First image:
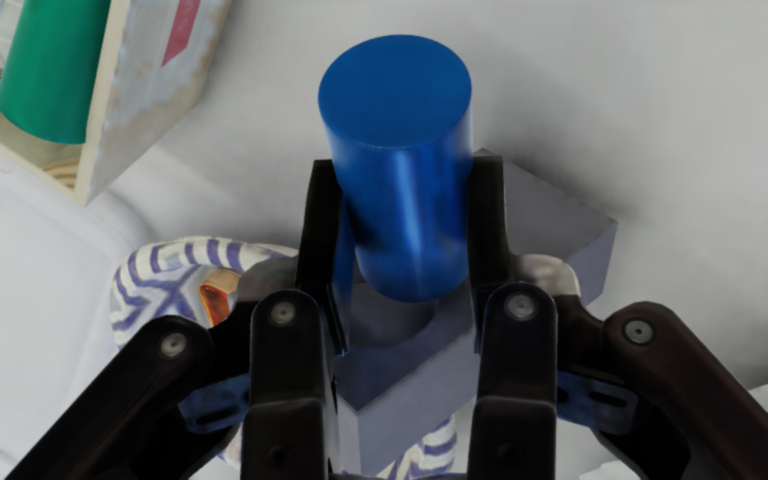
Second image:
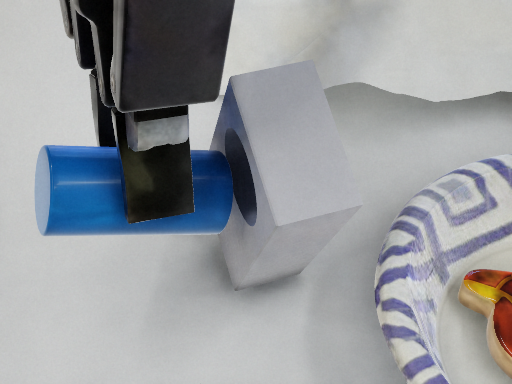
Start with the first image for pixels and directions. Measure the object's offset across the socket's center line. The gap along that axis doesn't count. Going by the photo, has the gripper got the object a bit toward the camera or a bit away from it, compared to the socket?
A bit away from the camera, 9.0 mm.
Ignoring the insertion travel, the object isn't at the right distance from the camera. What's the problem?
It's too far from the camera.
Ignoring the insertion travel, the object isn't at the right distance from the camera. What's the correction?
Bring it closer to the camera.
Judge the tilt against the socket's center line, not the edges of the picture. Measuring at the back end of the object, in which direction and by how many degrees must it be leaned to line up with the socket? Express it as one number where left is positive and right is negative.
-4.7°
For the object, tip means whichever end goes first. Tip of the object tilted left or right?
Right
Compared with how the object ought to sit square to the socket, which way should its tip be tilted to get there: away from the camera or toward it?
Toward it
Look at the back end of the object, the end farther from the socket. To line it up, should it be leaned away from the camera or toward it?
Away
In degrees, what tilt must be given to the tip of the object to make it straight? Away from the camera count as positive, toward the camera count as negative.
-16.8°
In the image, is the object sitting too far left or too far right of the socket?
Right
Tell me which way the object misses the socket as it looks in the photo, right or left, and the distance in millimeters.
Right, 11.4 millimeters
